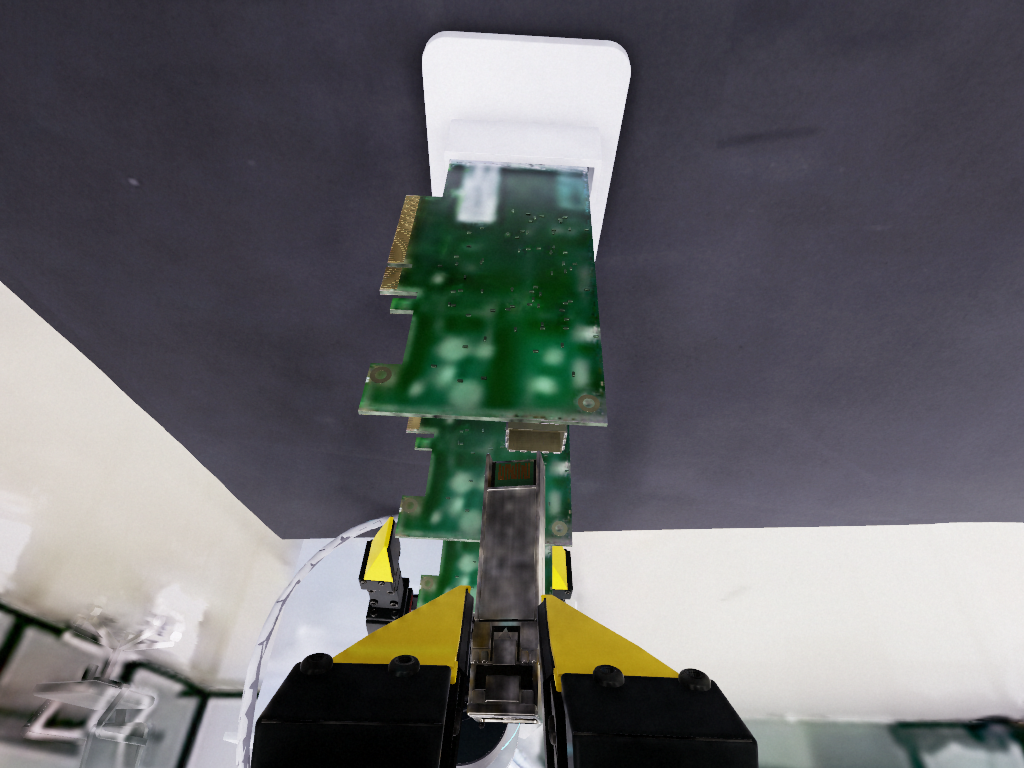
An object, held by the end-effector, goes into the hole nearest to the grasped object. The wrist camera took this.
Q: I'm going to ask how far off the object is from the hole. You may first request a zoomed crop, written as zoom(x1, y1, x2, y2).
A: zoom(370, 390, 670, 690)
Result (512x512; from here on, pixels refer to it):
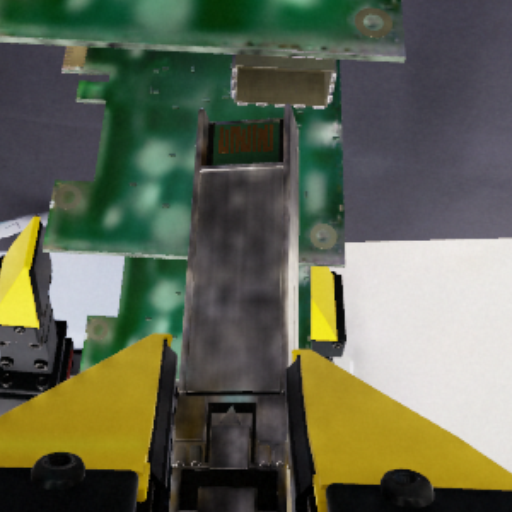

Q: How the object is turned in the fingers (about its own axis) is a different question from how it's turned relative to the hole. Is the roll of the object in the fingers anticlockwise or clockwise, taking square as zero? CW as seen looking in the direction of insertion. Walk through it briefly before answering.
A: Across its leading end, its midline runs from (203, 117) to (295, 112)
Square in the fingers, that would run from (202, 112) to (296, 117)
So it's rolled about 13° anticlockwise
Final answer: Anticlockwise

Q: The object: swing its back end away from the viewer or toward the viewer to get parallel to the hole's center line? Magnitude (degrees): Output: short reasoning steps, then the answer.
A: If it were straight, the object would be seen about 58° from end-on
It's seen about 62° from end-on
Its back end leans 62 - 58 = 4° away from the viewer, so its leading end points toward the viewer
Final answer: Toward, 4°

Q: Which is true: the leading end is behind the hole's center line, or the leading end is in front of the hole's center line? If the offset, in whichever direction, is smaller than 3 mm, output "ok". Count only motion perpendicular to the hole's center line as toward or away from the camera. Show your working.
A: Leading end at (249, 115), hole at (282, 86)
Gap along the axis ≈ 6.3 mm
Pushed straight in, it lands at (250, 79)
Its miss has a component of 6.2 px toward the viewer
Scale that way ≈ 3.69 px/mm
Offset = 6.2 / 3.69 = 1.7 mm
Final answer: ok

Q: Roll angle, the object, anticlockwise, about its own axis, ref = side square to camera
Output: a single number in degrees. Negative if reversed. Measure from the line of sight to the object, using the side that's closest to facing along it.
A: 11

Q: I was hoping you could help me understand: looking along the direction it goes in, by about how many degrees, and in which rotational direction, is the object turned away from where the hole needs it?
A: 12° counterclockwise

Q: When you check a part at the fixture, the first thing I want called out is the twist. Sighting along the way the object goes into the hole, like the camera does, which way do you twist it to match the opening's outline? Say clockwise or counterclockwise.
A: clockwise

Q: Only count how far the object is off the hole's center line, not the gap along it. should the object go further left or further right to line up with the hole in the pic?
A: further right

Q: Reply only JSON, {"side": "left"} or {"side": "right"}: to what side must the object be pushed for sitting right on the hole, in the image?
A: {"side": "right"}

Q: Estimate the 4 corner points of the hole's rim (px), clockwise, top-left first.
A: (237, 66), (332, 70), (325, 106), (235, 101)

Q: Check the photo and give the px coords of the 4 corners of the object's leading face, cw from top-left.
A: (197, 103), (291, 98), (299, 126), (209, 131)

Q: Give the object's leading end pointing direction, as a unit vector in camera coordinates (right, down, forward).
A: [0.04, -0.81, 0.58]

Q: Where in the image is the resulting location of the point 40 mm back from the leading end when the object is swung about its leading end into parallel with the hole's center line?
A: (237, 399)
